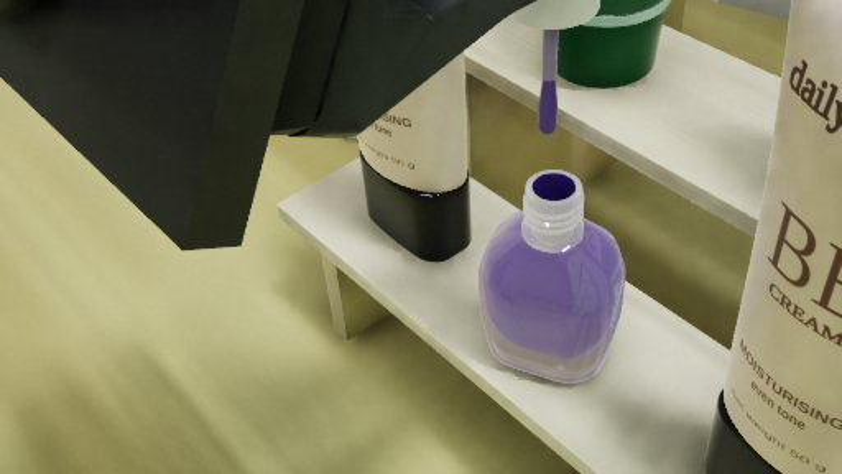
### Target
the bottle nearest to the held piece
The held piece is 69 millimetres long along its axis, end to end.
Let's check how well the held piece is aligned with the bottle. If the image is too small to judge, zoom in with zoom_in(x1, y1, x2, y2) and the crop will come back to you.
zoom_in(430, 0, 670, 240)
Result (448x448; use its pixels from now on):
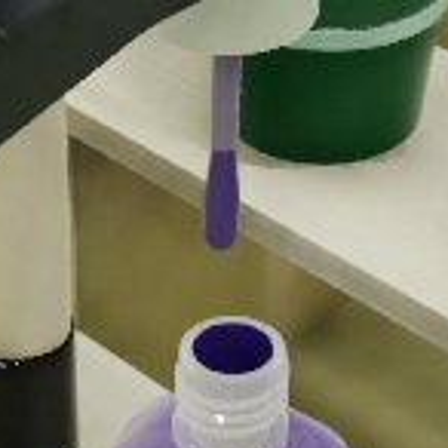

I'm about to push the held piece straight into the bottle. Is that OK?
Yes. It's lined up and straight, so slide it straight in.
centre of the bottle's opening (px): (232,347)
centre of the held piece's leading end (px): (220,243)
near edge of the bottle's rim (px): (232,373)
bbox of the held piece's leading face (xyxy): [201, 232, 238, 254]
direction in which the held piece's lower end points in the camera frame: [0.06, 0.74, 0.67]
